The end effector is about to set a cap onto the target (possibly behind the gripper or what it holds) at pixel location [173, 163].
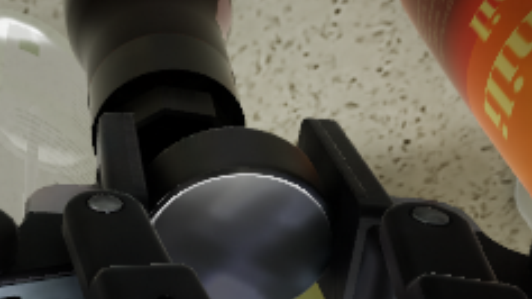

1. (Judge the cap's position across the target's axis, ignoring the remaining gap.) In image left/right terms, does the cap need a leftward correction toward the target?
Yes
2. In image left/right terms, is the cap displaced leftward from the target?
No
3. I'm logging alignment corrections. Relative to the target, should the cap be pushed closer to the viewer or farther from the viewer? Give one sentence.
It should be pushed farther from the viewer.
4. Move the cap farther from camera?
Yes
